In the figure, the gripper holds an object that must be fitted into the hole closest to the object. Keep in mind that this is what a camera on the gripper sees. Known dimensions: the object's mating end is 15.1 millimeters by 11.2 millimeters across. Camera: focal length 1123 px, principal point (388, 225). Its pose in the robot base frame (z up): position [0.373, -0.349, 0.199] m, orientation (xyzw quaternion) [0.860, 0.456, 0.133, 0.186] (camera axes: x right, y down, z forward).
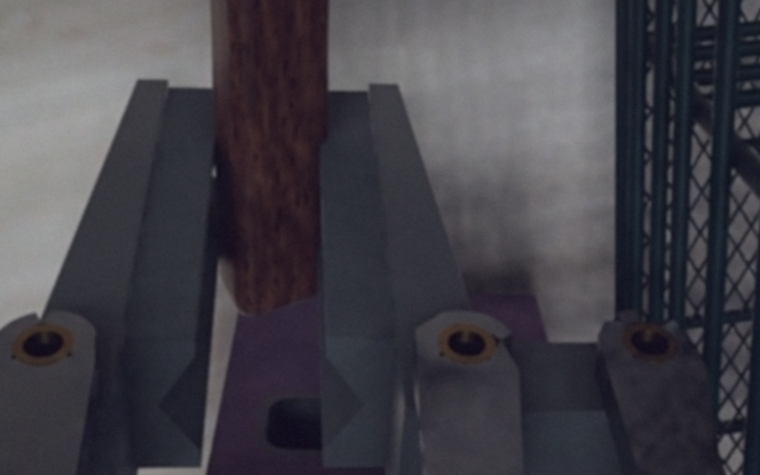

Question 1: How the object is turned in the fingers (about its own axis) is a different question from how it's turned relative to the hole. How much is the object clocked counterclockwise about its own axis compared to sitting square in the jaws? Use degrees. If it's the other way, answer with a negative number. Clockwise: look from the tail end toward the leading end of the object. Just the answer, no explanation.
25
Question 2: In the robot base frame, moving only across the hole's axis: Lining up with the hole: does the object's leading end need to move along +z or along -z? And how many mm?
0.5 mm -z
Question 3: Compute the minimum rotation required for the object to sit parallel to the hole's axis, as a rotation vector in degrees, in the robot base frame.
[-6, -8, 0]
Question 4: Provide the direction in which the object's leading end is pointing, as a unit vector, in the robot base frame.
[0.80, -0.58, -0.17]
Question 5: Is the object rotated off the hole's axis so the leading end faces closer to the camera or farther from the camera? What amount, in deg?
10° farther
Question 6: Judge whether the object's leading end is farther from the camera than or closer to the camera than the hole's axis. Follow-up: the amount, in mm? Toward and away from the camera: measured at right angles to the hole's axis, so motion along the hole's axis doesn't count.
0.5 mm closer
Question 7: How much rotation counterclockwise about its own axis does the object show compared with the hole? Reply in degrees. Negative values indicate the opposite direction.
28
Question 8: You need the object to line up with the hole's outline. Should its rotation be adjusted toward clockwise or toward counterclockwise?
It should be adjusted toward clockwise.
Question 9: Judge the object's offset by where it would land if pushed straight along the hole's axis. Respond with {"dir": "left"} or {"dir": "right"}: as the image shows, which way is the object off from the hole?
{"dir": "left"}
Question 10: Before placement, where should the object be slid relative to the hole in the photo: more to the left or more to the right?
It should be slid more to the right.
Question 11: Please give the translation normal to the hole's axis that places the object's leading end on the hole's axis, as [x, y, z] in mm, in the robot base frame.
[4.6, 6.4, -0.5]
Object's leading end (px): (272, 296)
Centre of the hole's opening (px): (321, 423)
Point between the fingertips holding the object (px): (269, 156)
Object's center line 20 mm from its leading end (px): (271, 189)
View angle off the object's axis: 51°
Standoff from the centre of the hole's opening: 24.5 mm
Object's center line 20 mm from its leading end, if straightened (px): (271, 178)
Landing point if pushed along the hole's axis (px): (273, 425)
